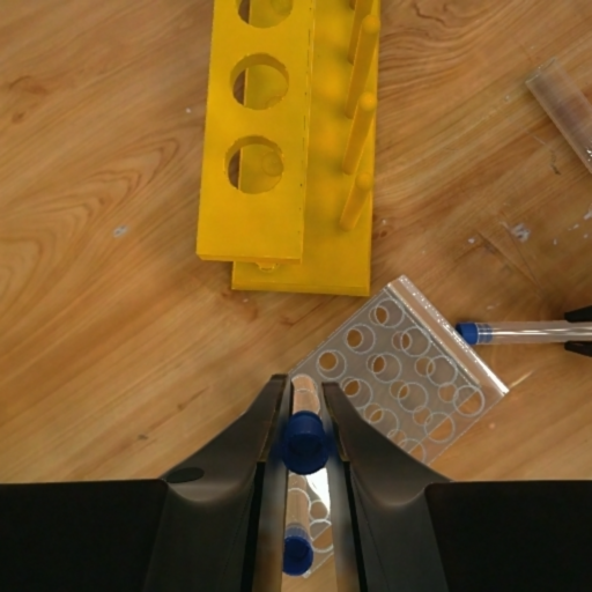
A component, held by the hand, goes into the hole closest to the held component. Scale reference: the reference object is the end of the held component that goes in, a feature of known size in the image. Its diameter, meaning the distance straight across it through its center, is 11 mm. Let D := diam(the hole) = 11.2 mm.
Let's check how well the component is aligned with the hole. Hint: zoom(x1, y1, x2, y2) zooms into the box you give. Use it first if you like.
zoom(240, 370, 360, 490)
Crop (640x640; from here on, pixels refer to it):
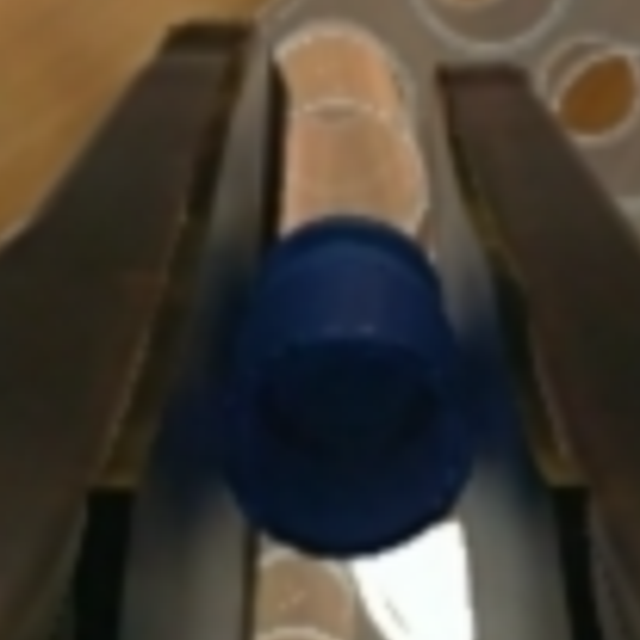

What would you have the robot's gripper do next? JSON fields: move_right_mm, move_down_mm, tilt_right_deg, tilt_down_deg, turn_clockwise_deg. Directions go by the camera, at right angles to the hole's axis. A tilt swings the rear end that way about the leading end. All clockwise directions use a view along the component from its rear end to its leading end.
{"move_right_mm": -0.4, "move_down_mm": -1.3, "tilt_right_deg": 1, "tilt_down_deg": -16, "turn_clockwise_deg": 0}

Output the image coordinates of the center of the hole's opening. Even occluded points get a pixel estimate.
(338, 186)

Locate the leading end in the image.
(347, 289)

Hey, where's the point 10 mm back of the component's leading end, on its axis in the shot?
(346, 381)

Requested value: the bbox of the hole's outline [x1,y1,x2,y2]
[257, 104, 420, 268]

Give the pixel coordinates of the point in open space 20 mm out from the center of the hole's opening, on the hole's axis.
(339, 243)

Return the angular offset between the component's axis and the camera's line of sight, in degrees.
28

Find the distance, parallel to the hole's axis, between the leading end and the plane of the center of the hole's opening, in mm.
Unclear from nearly end-on: roughly 15 to 33 mm. A look from the side would help.

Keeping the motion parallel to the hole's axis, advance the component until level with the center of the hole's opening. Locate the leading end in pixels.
(344, 205)

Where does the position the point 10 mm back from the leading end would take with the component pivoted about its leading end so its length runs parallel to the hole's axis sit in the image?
(348, 330)
